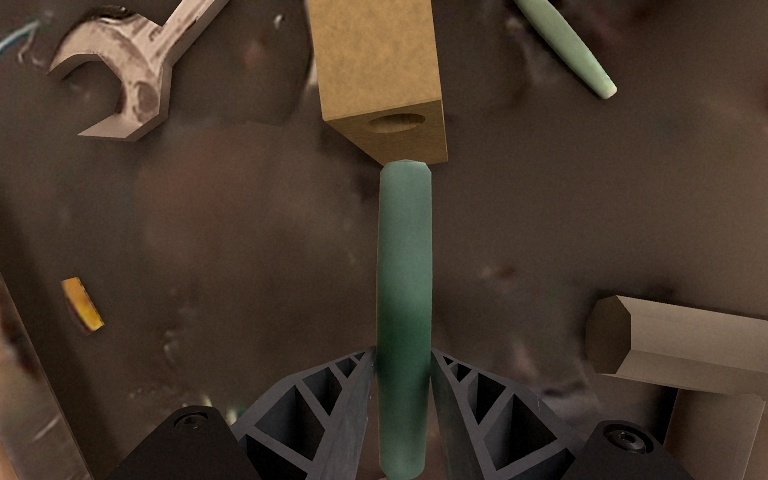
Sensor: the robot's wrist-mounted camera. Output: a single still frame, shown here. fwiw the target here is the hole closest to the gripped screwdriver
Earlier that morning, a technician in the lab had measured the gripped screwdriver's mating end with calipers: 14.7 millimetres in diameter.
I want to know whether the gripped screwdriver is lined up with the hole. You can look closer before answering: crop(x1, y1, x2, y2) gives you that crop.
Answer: crop(270, 80, 540, 350)
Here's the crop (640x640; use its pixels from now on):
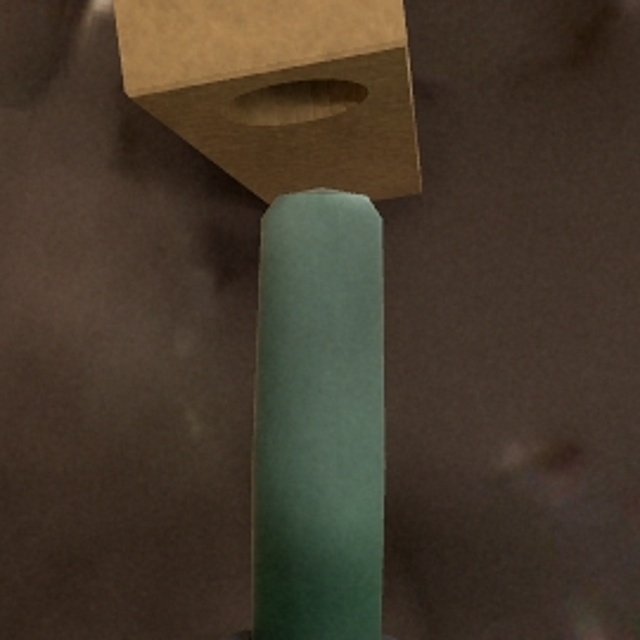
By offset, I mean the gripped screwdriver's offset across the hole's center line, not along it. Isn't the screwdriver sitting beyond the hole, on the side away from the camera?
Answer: Yes
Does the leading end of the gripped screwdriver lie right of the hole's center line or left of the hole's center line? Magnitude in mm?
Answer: Right, 2 mm
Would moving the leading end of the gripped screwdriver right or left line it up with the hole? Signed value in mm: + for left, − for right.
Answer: 2
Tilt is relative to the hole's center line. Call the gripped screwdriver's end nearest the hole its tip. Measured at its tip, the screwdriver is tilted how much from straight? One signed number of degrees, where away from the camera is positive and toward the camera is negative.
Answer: -6°
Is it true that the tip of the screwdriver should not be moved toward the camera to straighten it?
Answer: Yes
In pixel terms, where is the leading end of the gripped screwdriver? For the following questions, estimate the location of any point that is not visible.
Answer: [322, 187]
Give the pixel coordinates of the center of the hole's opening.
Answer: [294, 104]
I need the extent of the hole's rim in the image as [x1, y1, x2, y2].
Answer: [221, 79, 368, 125]
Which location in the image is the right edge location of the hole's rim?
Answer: [368, 93]
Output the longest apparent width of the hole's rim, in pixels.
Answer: 149 px
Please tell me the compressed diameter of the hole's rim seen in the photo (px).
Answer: 42 px
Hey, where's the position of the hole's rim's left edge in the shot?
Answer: [221, 114]
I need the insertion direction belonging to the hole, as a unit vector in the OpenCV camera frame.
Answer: [-0.12, -0.99, -0.03]
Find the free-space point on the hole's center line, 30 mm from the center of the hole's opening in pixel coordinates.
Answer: [326, 366]
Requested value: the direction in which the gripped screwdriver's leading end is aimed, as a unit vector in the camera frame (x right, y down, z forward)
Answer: [0.01, -0.99, -0.14]
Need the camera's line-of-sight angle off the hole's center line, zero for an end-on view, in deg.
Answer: 74°
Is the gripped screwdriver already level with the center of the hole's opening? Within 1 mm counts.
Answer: No
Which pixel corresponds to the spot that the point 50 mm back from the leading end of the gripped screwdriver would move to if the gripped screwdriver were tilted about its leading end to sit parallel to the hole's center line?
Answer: [373, 613]
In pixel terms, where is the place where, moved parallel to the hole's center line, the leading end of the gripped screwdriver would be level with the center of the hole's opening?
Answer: [312, 105]
